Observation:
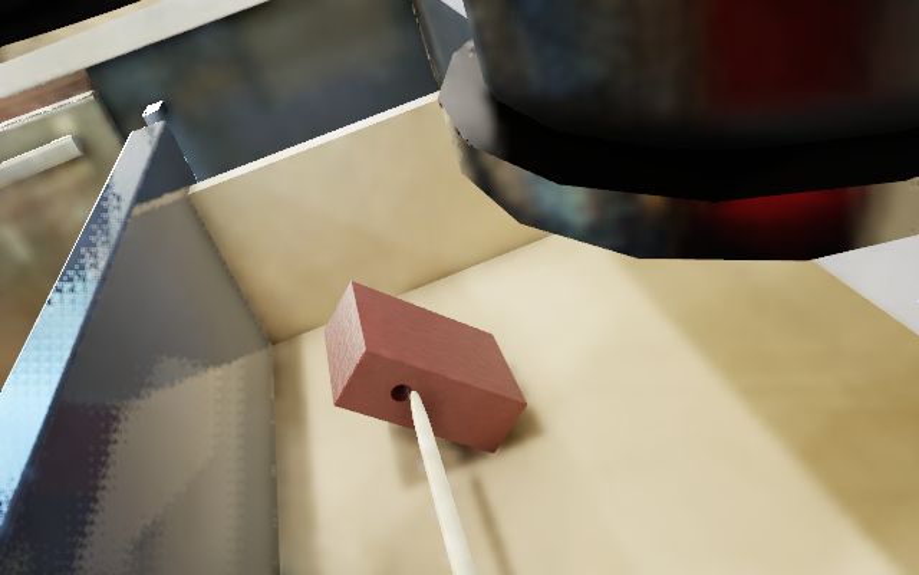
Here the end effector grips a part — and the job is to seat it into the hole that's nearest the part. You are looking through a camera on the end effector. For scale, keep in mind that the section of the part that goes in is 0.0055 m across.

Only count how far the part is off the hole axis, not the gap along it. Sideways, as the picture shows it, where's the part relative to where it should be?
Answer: Too far right
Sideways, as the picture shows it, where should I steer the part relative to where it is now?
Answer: Further left
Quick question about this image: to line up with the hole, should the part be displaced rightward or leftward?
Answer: It should be displaced leftward.
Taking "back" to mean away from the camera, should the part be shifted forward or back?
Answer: back
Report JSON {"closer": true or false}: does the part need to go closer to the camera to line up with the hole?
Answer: {"closer": false}
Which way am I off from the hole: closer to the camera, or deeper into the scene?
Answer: Closer to the camera.
